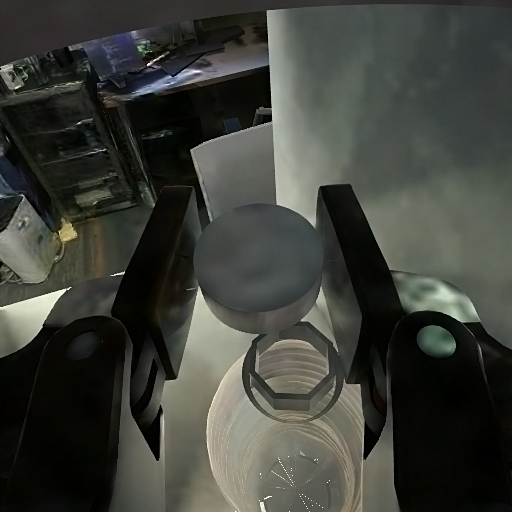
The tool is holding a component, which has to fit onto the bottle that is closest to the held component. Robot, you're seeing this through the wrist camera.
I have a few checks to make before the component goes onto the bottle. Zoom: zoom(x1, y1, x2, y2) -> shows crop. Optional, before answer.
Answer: zoom(190, 170, 470, 450)
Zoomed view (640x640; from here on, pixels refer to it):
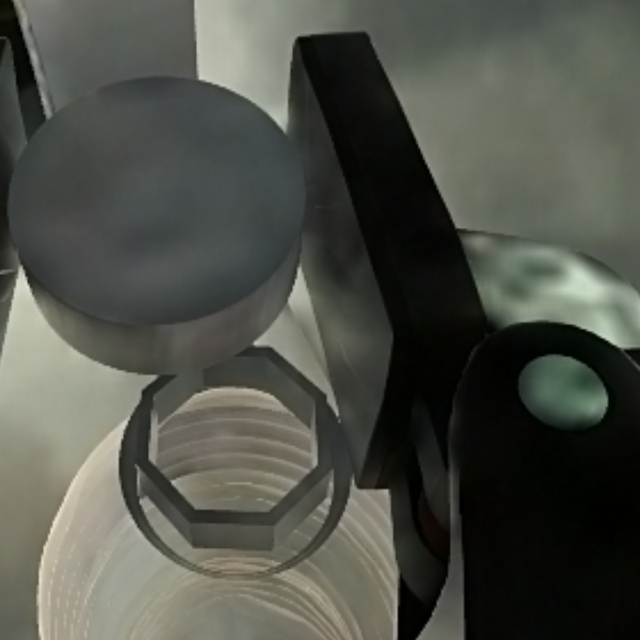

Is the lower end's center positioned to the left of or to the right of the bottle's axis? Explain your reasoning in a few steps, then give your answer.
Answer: Lower end at (161, 247), bottle at (232, 428)
Gap along the axis ≈ 19.1 mm
Pushed straight on, it lands at (174, 343)
Its miss has a component of 50.6 px to the left
Scale that way ≈ 8.73 px/mm
Offset = 50.6 / 8.73 = 5.8 mm
Answer: left

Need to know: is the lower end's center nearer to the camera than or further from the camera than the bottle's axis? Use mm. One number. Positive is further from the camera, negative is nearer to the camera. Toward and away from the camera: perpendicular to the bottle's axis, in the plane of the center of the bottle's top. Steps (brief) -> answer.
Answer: Lower end at (161, 247), bottle at (232, 428)
Gap along the axis ≈ 19.1 mm
Pushed straight on, it lands at (174, 343)
Its miss has a component of 88.8 px further from the camera
Scale that way ≈ 7.88 px/mm
Offset = 88.8 / 7.88 = 11.3 mm
Answer: +11.3

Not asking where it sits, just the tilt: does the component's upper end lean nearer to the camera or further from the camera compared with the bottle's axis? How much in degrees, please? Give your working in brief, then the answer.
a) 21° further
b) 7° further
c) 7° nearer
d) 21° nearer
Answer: Lower end at (161, 247)
10 mm back along its center line: (155, 193)
If it were straight, that would be at (153, 182)
The difference has a component of 10.3 px nearer to the camera
At about 8.1 px/mm, that's 10.3 / 8.1 = 1.3 mm
Its upper end leans asin(1.3 / 10) = 7° that way, so its lower end points further from the camera
Answer: c
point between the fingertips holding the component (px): (156, 107)
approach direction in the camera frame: [0.09, 0.65, 0.76]
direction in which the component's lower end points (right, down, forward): [0.07, 0.55, 0.84]
